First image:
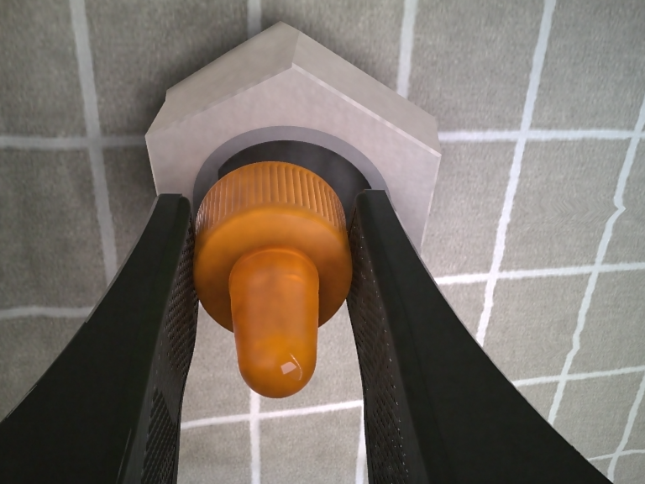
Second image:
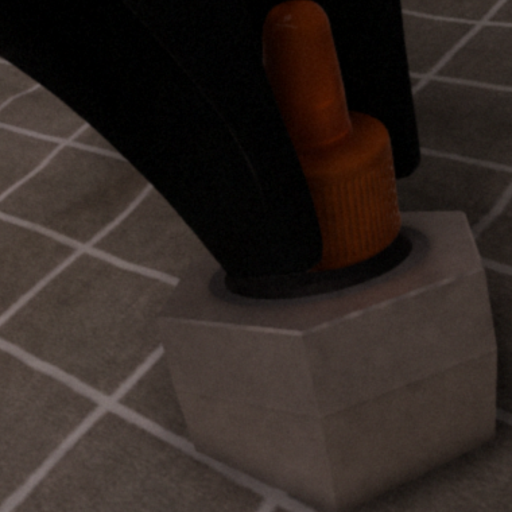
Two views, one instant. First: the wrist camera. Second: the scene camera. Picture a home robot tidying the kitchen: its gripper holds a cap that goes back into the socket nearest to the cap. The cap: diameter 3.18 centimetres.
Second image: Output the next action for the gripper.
Tilt the cap's tail end 4° to the left and 15° away from the viewer, pivoting on its leading end. Shift the cap 2.1 mm to the left and 3.1 mm toward the viewer. Then push it straight in.
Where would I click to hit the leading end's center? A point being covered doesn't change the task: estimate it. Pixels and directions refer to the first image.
(271, 230)
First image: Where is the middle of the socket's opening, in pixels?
(292, 214)
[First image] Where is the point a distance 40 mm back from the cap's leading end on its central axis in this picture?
(278, 353)
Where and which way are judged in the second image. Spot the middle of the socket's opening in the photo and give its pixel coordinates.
(315, 261)
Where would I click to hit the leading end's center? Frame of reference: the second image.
(319, 228)
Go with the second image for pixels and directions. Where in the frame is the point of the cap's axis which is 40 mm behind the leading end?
(296, 36)
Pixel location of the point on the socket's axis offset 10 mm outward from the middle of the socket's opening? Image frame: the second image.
(305, 214)
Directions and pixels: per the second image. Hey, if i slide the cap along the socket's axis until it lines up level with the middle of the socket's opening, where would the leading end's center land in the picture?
(325, 254)
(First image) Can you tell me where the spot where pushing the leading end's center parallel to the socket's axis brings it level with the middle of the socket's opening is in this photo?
(275, 213)
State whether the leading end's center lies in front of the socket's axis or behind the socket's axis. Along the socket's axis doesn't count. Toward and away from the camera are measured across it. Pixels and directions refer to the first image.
Behind
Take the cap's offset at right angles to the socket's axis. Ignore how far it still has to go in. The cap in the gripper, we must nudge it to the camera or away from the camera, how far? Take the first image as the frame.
To the camera, 0.8 mm.
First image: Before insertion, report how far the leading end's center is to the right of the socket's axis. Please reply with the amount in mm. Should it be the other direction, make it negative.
-3.7
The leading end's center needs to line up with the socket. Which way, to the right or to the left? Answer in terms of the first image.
Right
